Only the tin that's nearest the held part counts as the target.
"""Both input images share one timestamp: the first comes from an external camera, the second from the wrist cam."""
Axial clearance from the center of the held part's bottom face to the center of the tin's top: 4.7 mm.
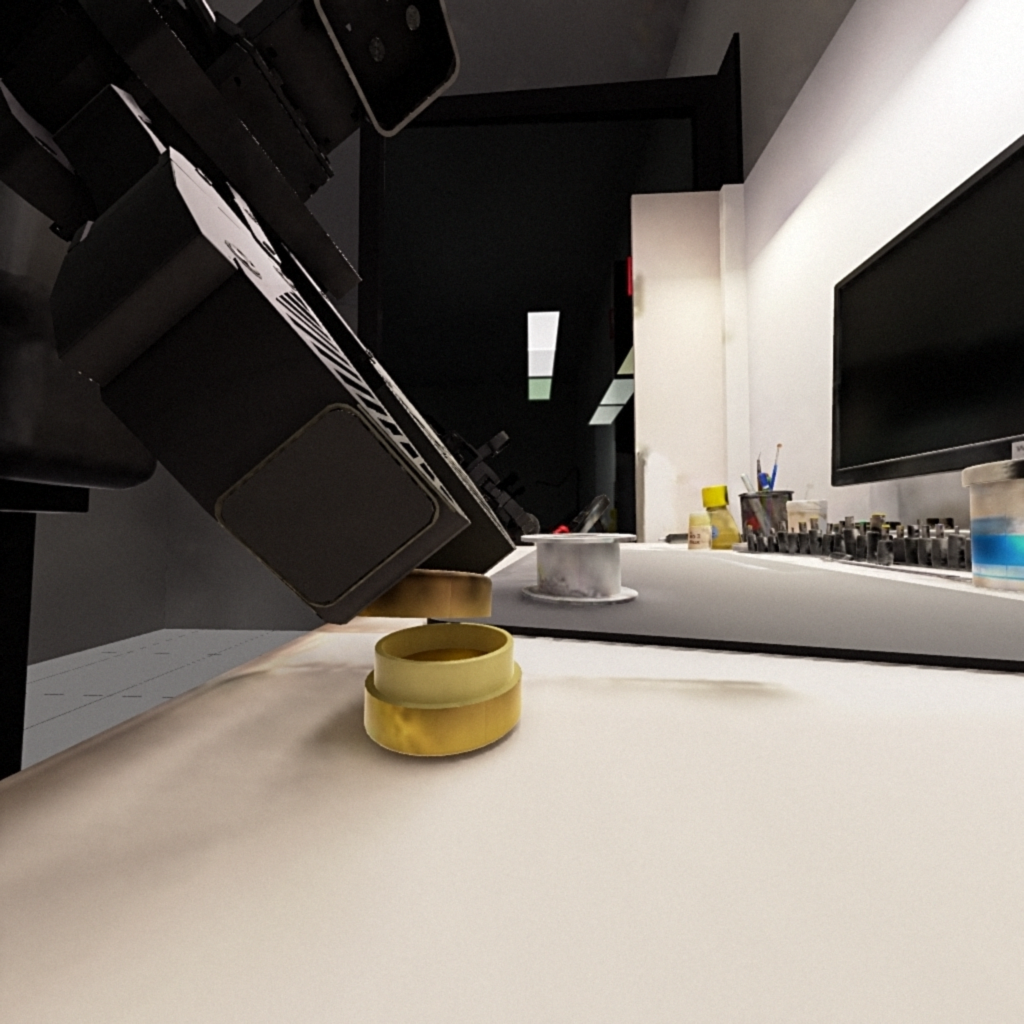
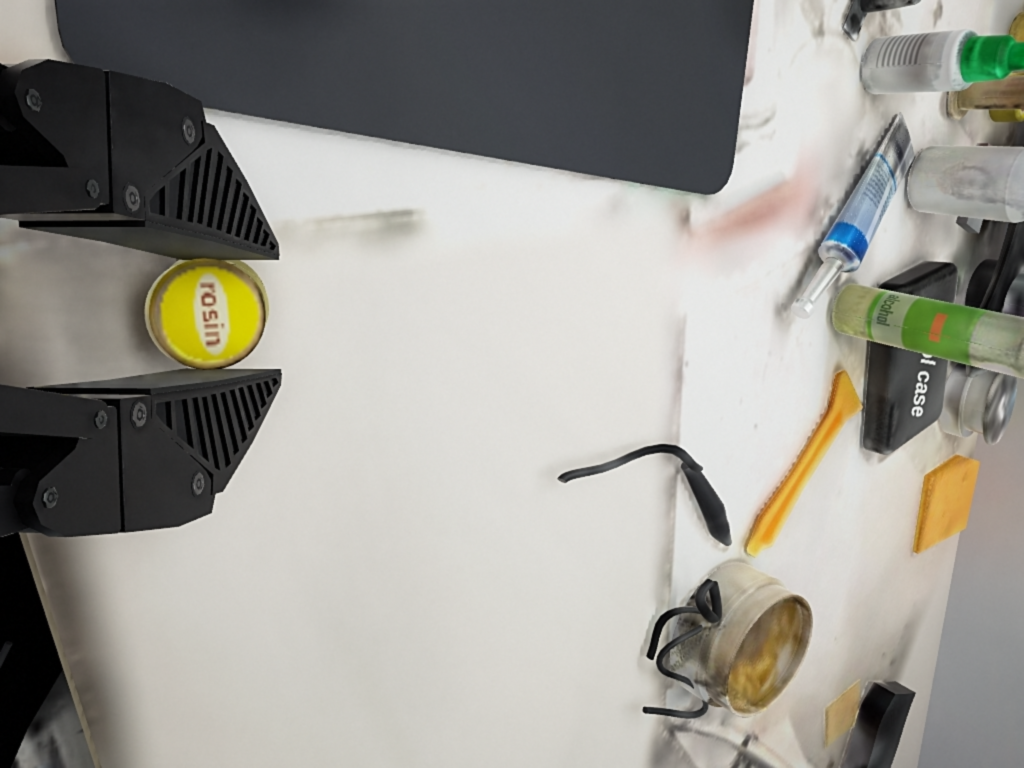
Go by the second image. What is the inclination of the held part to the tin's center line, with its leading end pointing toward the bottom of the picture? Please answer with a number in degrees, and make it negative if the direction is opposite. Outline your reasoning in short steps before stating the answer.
Leading end at (204, 314)
10 mm back along its center line: (212, 314)
If it were straight, that would be at (213, 321)
The difference has a component of 7.1 px toward the top of the picture
At about 3.71 px/mm, that's 7.1 / 3.71 = 1.9 mm
Its tail end leans asin(1.9 / 10) = 11° that way, so its leading end points toward the bottom of the picture
Answer: 11
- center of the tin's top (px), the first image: (446, 639)
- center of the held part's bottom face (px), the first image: (416, 614)
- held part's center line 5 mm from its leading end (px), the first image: (418, 589)
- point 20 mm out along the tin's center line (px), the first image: (447, 538)
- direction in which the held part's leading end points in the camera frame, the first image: [-0.02, 0.97, -0.23]
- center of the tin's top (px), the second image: (222, 309)
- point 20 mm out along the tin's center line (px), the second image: (243, 322)
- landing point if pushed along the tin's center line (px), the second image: (199, 311)
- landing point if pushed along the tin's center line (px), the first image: (416, 638)
